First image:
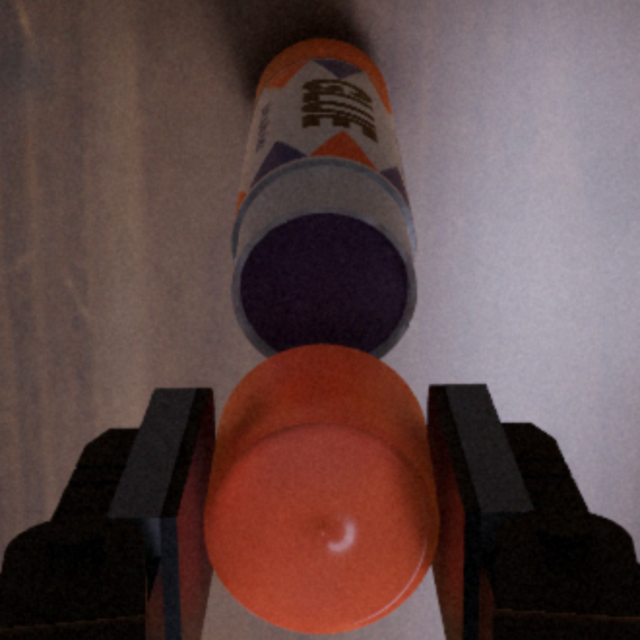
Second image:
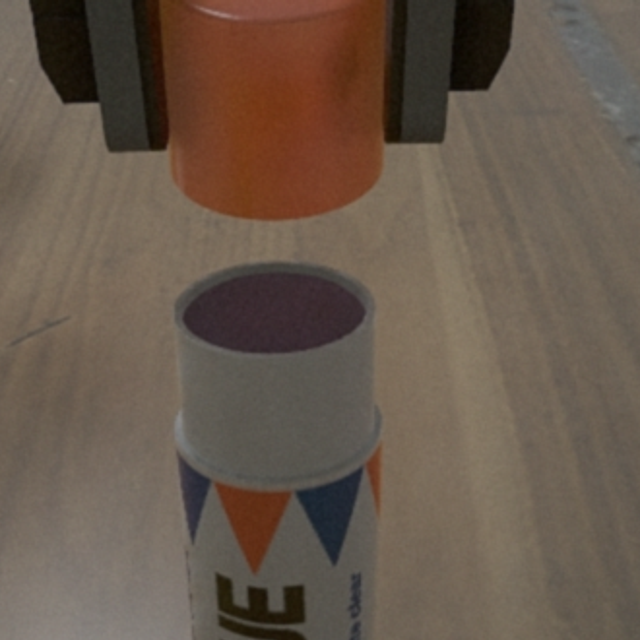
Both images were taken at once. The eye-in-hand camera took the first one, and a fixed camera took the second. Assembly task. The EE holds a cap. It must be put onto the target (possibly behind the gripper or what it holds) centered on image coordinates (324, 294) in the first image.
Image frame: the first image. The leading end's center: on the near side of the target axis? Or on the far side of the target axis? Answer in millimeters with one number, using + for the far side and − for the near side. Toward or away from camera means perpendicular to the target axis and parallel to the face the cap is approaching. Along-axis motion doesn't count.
+15.8
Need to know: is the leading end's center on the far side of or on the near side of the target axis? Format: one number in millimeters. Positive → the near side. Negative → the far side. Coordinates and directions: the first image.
-15.8
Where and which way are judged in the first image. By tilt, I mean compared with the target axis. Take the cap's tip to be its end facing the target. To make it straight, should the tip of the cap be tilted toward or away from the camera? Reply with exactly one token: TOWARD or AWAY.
TOWARD
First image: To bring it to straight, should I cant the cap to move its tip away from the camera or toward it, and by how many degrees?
Tip toward the camera, 8°
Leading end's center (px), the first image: (322, 444)
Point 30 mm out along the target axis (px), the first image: (325, 403)
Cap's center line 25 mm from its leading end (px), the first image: (321, 531)
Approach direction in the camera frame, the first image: [-0.02, -0.35, 0.93]
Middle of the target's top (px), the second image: (273, 305)
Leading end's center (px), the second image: (276, 163)
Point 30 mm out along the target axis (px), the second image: (265, 64)
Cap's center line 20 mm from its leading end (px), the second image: (272, 14)
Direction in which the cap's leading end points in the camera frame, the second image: [0.05, 0.76, 0.65]
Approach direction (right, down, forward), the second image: [0.05, 0.85, 0.53]
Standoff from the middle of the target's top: 12.0 mm
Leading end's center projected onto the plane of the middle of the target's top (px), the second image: (279, 248)
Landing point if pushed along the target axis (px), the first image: (322, 399)
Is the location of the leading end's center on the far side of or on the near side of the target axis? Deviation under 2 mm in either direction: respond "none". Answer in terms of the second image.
Far side
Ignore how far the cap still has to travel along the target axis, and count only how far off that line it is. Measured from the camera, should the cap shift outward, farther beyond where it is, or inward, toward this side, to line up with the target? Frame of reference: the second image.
Inward
